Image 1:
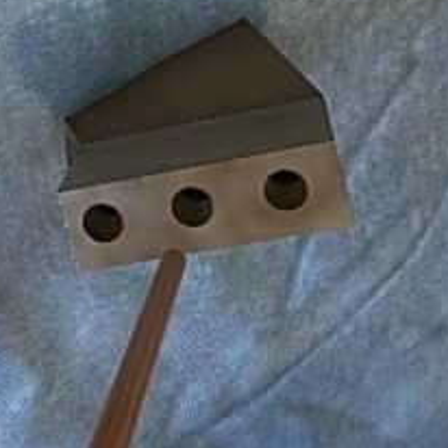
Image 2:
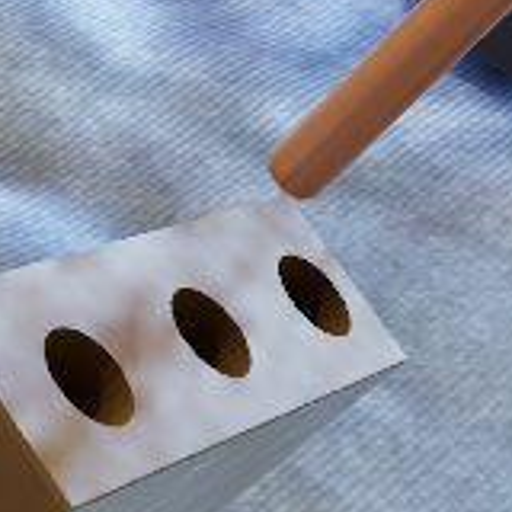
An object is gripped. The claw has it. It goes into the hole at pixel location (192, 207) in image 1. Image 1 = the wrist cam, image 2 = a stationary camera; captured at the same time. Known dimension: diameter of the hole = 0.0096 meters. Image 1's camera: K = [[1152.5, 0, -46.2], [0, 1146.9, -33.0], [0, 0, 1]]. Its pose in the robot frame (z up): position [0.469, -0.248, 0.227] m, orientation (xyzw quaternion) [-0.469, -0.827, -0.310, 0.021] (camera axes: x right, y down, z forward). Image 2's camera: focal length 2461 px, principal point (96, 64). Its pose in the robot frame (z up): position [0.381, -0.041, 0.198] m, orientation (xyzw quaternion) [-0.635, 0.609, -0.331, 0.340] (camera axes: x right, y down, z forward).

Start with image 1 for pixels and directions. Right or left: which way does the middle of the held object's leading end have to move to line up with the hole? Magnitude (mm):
2.0 mm right

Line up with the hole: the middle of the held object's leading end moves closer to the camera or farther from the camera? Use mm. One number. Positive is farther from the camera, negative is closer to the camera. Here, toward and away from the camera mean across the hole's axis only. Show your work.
Image 1: leading end at (174, 257), hole at (192, 207)
Image 2: leading end at (283, 184), hole at (211, 332)
Let g be the gap along the axis, d the offset away from image 1's camera, and s the offset to the right in image 1
s ≈ -2.0 mm
In image 1 it looks 11.6 mm out along the axis: 0.34 g + 0.94 d + 0.01 s = 11.6
In image 2 it looks 13.3 mm out along the axis: 0.88 g + 0.25 d - 0.4 s = 13.3
Solving: g = 11.9 mm, d = 8.1 mm
Answer: -8.1

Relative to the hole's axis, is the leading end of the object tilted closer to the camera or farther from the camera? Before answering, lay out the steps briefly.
If it were straight, the object would be seen about 22° from end-on
It's seen about 30° from end-on
Its back end leans 30 - 22 = 8° farther from the camera, so its leading end points closer to the camera
Answer: Closer

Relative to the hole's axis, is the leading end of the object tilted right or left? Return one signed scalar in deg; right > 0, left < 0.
5
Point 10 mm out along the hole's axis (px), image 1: (190, 222)
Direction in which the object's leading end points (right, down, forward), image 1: [0.34, -0.25, 0.91]
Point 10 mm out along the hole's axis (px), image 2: (289, 266)
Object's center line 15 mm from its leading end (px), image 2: (401, 68)
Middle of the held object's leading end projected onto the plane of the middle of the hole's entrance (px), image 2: (194, 262)
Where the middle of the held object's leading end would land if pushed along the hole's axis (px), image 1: (178, 238)
